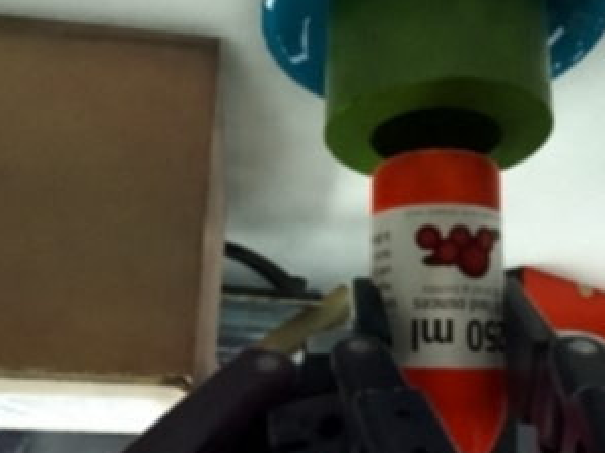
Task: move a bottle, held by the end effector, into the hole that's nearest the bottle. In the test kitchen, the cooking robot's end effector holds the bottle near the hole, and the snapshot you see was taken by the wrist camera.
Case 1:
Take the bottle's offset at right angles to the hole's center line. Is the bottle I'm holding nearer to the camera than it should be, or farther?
It's nearer than it should be.

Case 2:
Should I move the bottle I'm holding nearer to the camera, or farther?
I should move it farther.

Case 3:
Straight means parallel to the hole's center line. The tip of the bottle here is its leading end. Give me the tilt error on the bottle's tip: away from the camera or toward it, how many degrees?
Toward the camera, 7°

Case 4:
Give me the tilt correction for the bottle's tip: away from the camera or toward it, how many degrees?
Away from the camera, 7°
